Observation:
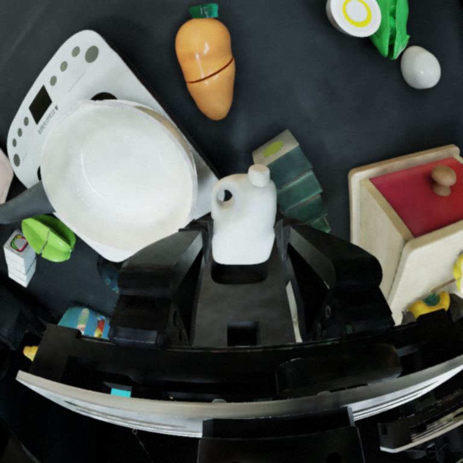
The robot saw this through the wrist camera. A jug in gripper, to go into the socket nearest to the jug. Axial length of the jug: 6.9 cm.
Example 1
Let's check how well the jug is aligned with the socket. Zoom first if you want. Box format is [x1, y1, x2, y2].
[130, 140, 340, 350]
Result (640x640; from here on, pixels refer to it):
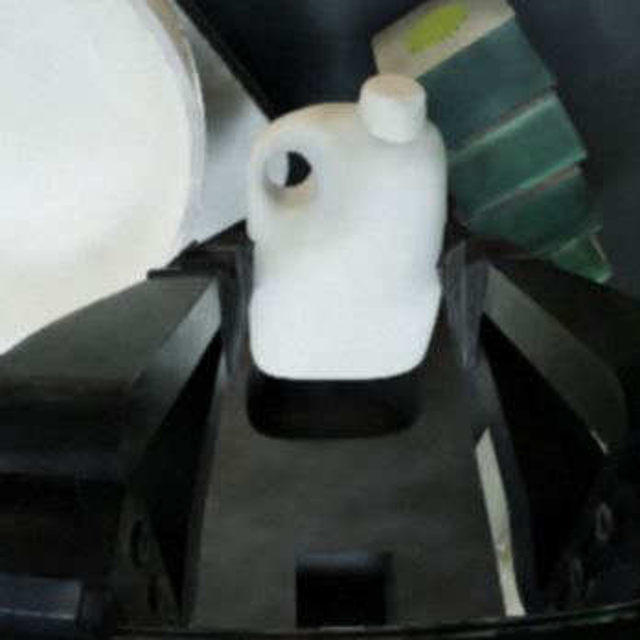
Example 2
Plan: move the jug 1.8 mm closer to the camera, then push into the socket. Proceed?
No. Swing the jug's rear end 2° farther from the camera, pivoting on its leading end. Then make that move, and guide it straight in.
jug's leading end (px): (337, 337)
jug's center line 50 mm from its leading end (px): (353, 167)
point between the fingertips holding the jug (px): (346, 236)
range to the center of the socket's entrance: 19.0 cm
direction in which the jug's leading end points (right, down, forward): [-0.03, 0.72, 0.69]
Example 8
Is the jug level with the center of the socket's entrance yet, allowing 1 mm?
no
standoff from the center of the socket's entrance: 18.7 mm
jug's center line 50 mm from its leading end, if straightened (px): (348, 161)
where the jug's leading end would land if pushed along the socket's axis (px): (334, 386)
